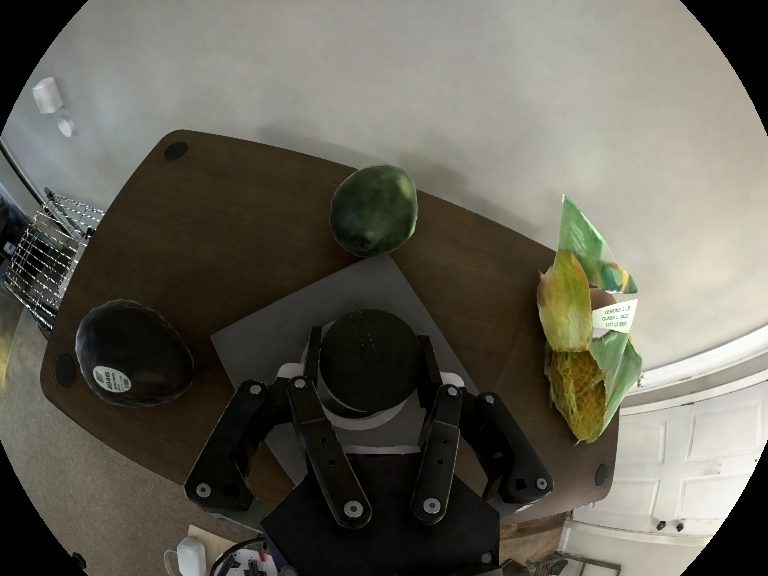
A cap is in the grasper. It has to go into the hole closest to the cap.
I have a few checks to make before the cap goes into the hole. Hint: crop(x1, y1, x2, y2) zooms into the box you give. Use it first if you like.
crop(240, 240, 440, 440)
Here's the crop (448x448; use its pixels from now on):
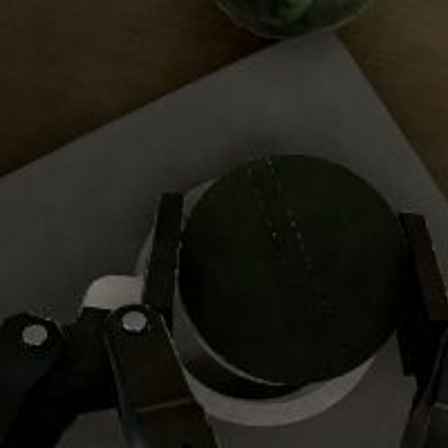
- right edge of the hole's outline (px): (367, 299)
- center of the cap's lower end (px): (284, 280)
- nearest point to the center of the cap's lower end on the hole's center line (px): (268, 295)
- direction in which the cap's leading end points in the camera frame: [-0.19, 0.42, 0.89]
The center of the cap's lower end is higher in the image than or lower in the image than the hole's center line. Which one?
higher
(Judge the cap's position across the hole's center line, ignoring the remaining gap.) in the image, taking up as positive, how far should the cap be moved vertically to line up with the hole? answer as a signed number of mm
-4.2 mm
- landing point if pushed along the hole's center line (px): (280, 282)
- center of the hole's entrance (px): (264, 297)
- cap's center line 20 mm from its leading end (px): (296, 266)
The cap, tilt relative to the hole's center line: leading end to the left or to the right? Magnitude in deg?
right, 5 degrees
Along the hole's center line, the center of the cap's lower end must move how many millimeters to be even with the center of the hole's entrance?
Unclear from nearly end-on: roughly 0 to 16 mm. A side view would help.
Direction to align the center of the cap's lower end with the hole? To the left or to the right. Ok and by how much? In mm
left, 4.2 mm
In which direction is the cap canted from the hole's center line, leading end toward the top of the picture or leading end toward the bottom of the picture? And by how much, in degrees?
down, 3 degrees
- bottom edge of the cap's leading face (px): (284, 385)
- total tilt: 6 degrees
